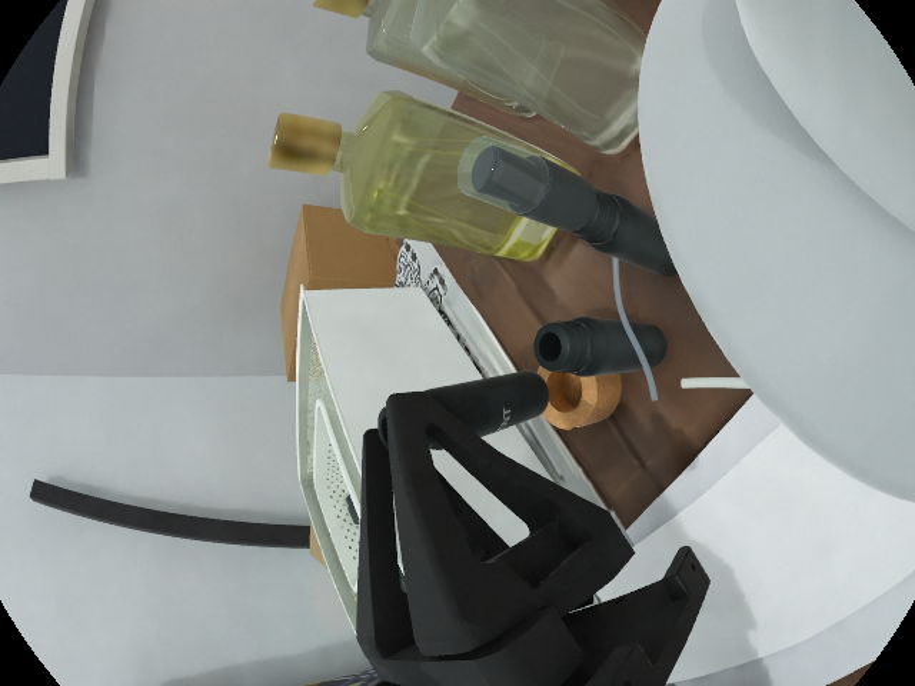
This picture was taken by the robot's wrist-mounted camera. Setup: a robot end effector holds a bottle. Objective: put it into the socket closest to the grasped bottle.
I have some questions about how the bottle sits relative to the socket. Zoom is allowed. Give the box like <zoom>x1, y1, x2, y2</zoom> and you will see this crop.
<zoom>420, 260, 630, 470</zoom>
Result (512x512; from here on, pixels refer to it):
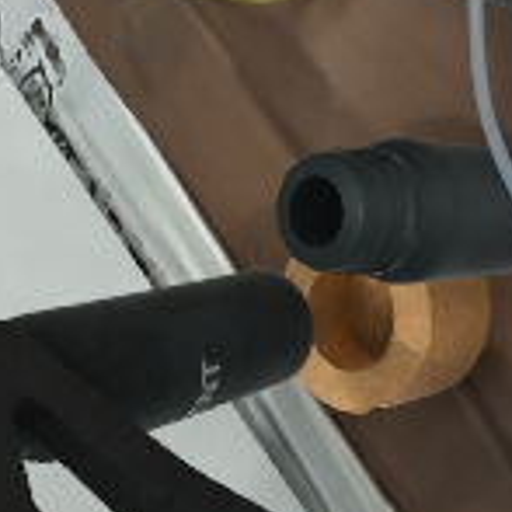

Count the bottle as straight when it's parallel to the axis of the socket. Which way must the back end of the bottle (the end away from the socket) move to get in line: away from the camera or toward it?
Away from the camera

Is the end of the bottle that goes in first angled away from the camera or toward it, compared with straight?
away

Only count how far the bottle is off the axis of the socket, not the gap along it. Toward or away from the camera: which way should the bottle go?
Toward the camera

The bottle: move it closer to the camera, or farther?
Closer

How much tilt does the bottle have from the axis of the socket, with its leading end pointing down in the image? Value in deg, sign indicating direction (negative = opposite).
-5

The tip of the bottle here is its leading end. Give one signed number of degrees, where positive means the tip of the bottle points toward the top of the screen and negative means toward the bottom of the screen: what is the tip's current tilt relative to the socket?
5

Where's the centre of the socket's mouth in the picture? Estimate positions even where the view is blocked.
(348, 315)

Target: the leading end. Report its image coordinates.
(269, 325)

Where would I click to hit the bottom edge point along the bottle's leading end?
(279, 381)

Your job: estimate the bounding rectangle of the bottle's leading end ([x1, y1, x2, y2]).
[224, 268, 318, 381]

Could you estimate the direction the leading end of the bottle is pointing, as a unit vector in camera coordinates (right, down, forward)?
[0.74, -0.06, 0.67]

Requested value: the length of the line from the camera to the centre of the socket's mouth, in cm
19.6 cm

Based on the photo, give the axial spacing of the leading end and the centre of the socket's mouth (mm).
23.4 mm

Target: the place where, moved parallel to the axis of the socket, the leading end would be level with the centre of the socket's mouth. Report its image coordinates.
(342, 315)

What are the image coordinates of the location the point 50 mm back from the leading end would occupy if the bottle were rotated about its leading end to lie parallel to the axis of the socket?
(61, 349)

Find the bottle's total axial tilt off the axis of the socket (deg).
9°
